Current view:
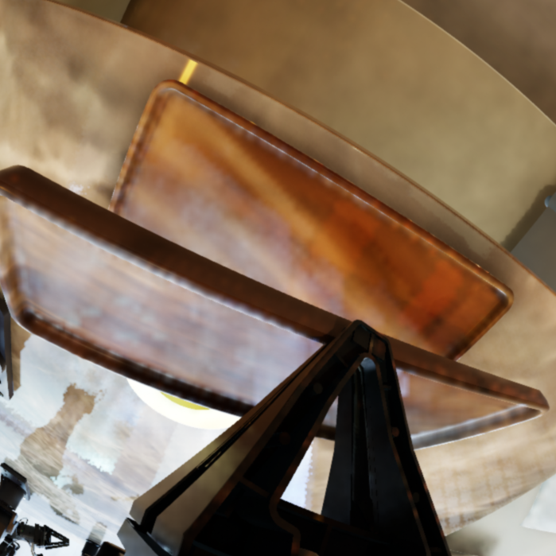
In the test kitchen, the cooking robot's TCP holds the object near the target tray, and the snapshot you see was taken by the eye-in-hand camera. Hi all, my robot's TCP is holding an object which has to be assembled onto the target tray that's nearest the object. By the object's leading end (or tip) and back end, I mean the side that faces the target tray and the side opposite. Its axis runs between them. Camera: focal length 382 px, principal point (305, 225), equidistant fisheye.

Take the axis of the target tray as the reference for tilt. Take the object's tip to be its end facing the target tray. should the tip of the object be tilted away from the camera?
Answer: yes

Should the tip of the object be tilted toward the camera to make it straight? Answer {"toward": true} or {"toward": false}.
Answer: {"toward": false}

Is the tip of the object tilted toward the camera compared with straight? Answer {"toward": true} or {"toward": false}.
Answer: {"toward": true}

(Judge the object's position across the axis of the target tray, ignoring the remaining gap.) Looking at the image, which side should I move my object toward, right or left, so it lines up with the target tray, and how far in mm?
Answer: Left, 1.2 mm

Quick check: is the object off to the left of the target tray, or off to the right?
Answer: It's off to the right.

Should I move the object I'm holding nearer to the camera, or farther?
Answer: I should move it nearer.

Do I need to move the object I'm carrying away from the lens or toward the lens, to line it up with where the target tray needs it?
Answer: I need to move it toward the lens.

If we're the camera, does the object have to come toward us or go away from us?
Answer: toward us

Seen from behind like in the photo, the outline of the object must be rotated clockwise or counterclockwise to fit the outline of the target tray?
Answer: counterclockwise
